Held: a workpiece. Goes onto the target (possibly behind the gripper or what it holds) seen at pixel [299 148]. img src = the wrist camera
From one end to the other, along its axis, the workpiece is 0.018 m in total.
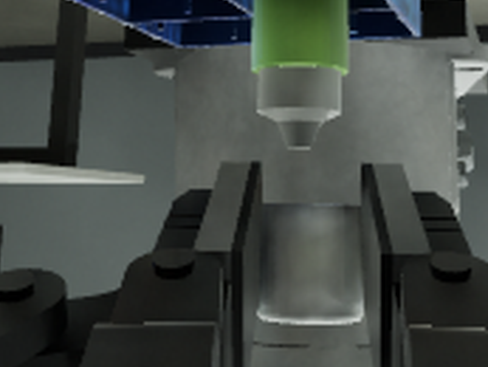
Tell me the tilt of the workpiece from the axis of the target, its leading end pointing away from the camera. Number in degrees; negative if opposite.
1
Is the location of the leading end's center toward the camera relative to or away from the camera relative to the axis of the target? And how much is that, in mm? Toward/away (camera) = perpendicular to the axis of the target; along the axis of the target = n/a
Unclear from this view: somewhere between 21.0 mm toward and 9.0 mm away. A closer look or another angle would help.
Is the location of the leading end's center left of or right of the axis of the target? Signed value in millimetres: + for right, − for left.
2.1
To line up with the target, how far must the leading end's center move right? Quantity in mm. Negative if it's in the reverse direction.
-2.1
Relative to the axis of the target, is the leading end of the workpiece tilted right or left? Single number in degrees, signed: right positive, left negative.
0
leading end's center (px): [310, 205]
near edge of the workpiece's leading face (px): [311, 203]
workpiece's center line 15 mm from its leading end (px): [310, 297]
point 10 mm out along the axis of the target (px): [298, 206]
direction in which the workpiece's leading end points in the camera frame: [0.01, -0.95, 0.30]
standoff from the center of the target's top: 9.9 mm
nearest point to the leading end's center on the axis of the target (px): [298, 205]
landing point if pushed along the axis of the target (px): [310, 147]
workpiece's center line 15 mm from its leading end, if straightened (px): [310, 297]
